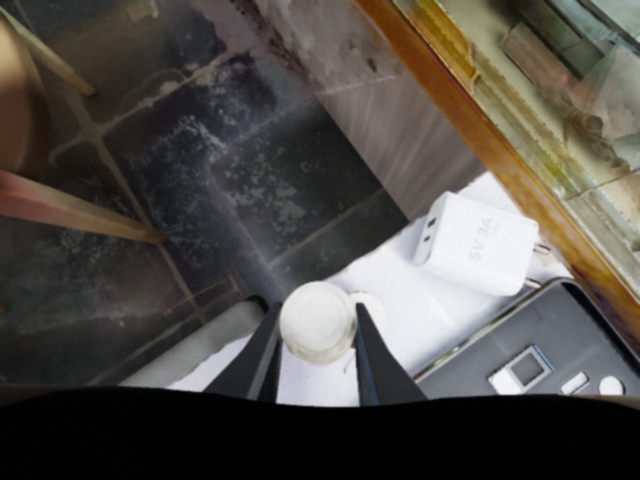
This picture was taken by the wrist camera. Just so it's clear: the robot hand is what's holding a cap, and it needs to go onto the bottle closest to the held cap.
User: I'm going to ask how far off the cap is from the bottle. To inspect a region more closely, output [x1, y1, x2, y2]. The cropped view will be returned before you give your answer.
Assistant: [210, 210, 440, 440]
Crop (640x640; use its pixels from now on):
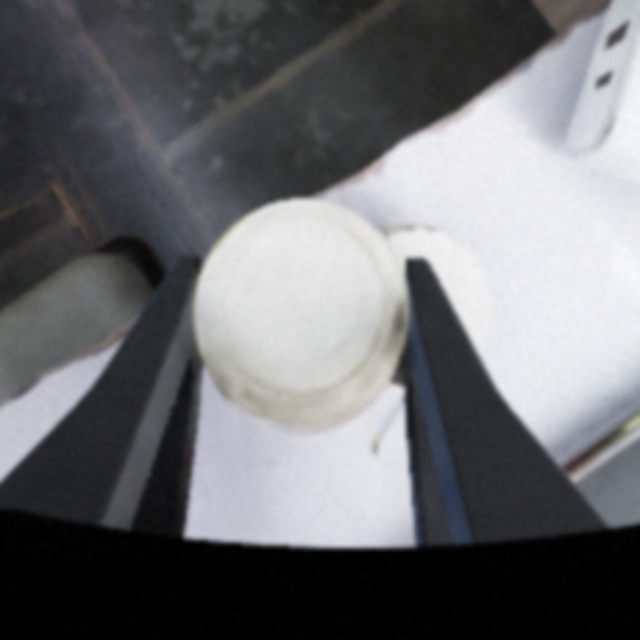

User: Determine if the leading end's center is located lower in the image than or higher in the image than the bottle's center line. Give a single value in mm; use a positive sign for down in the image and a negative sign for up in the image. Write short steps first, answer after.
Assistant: Leading end at [303, 323], bottle at [417, 307]
Gap along the axis ≈ 5.1 mm
Pushed straight on, it lands at [303, 320]
Its miss has a component of 13.7 px down in the image
Scale that way ≈ 6.44 px/mm
Offset = 13.7 / 6.44 = 2.1 mm
So: 2.1

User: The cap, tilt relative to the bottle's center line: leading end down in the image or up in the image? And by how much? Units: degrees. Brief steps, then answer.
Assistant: Leading end at [303, 323]
10 mm back along its center line: [300, 309]
If it were straight, that would be at [301, 329]
The difference has a component of 19.0 px up in the image
At about 7.15 px/mm, that's 19.0 / 7.15 = 2.7 mm
Its rear end leans asin(2.7 / 10) = 16° that way, so its leading end points down in the image
So: 16 deg down
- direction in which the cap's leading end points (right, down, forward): [0.03, 0.43, 0.90]
